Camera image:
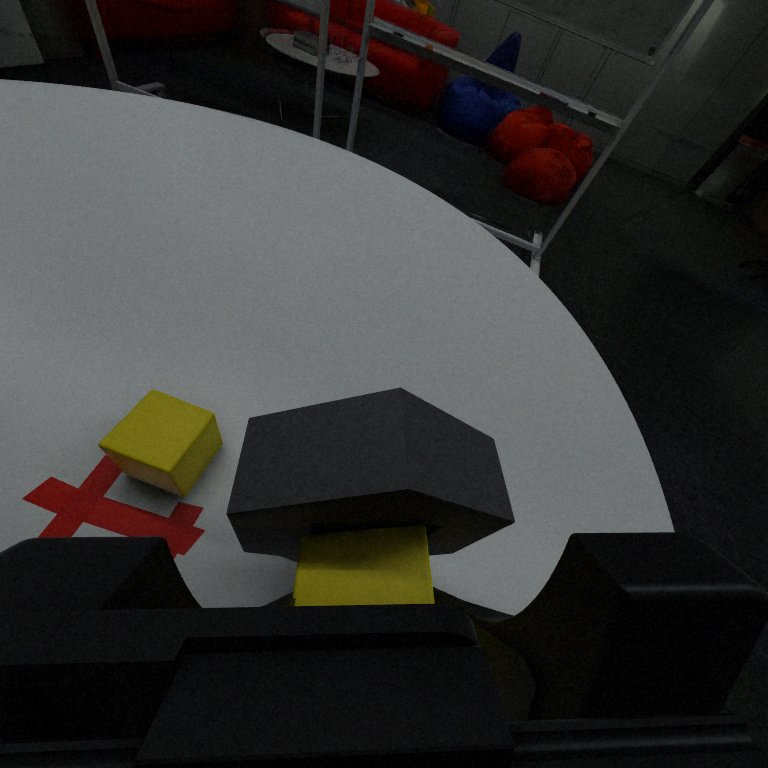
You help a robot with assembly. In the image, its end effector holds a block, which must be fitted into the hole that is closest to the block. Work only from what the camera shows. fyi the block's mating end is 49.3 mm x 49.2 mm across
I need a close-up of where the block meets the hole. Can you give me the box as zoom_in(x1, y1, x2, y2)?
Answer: zoom_in(230, 410, 510, 690)
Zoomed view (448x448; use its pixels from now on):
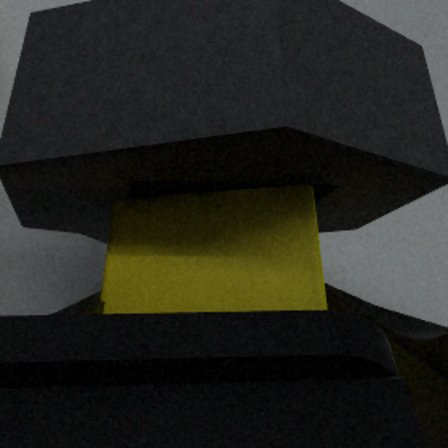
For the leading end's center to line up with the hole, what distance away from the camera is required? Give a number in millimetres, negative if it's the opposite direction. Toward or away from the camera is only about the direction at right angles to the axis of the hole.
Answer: -0.6
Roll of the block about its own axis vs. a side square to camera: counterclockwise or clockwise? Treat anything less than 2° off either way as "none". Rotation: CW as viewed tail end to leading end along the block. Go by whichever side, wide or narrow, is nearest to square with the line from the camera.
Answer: counterclockwise
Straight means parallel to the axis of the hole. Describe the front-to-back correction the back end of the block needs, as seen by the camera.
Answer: Leaning away from the camera
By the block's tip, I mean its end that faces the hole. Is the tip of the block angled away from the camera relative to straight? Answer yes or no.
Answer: yes
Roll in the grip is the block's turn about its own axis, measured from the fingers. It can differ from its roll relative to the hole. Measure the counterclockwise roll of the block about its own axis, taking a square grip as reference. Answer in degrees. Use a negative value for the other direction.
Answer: +8
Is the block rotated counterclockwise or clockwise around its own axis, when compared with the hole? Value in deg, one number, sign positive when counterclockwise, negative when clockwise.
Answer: +18
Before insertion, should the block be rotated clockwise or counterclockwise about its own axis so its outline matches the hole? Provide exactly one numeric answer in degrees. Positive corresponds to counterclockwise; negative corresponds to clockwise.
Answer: -18
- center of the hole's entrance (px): [219, 206]
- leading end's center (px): [223, 223]
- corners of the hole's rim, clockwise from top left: [132, 180], [340, 185], [282, 225], [120, 224]
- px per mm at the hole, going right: 3.6
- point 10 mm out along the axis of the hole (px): [220, 246]
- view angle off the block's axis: 72°
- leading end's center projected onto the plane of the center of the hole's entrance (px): [222, 207]
